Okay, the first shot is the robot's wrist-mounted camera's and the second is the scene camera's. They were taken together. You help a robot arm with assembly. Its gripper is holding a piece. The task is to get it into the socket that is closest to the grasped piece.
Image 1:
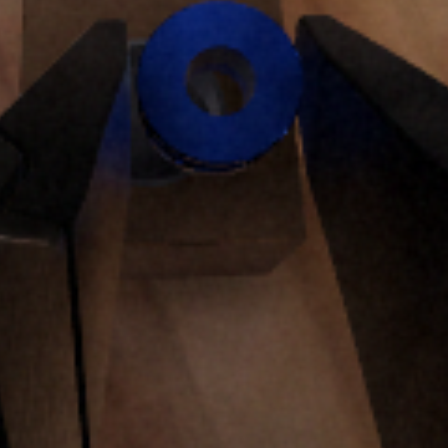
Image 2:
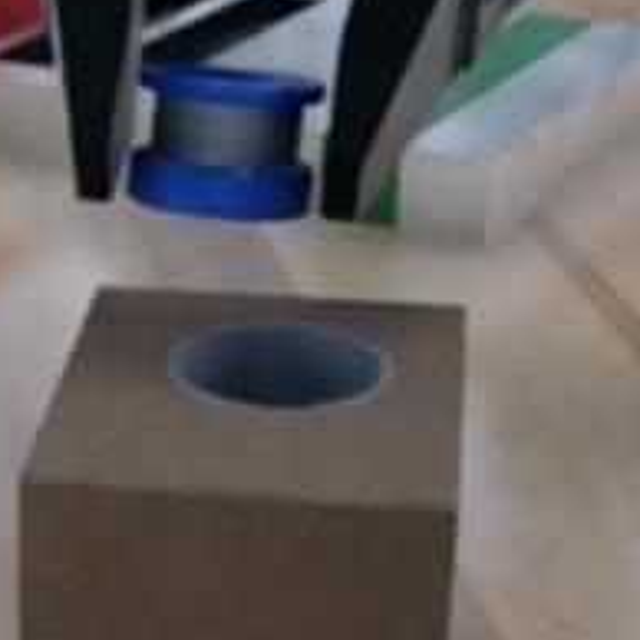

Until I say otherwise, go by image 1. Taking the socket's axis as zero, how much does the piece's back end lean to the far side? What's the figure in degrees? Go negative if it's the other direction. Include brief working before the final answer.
If it were straight, the piece would be seen about 23° from end-on
It's seen about 11° from end-on
Its back end leans 23 - 11 = 12° to the near side, so its bottom points to the far side
Final answer: -12
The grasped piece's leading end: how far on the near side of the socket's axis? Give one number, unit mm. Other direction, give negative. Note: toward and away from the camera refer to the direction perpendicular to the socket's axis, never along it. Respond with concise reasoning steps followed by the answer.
Image 1: bottom at [212, 102], socket at [146, 110]
Image 2: bottom at [216, 204], socket at [279, 365]
Let g be the gap along the axis, d the offset away from image 1's camera, and s the offset to the right in image 1
s ≈ 8.9 mm
In image 1 it looks 2.3 mm out along the axis: 0.36 g + 0.93 d - 0.09 s = 2.3
In image 2 it looks 17.1 mm out along the axis: 0.92 g - 0.37 d + 0.13 s = 17.1
Solving: g = 16.2 mm, d = -2.9 mm
Final answer: 2.9
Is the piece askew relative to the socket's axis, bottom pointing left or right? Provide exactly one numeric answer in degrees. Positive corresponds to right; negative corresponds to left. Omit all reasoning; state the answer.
1
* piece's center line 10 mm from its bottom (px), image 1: [218, 87]
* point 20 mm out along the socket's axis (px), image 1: [155, 56]
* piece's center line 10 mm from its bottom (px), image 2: [228, 112]
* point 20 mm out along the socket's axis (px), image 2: [287, 189]
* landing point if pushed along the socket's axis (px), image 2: [212, 343]
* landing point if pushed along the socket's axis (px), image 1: [199, 140]
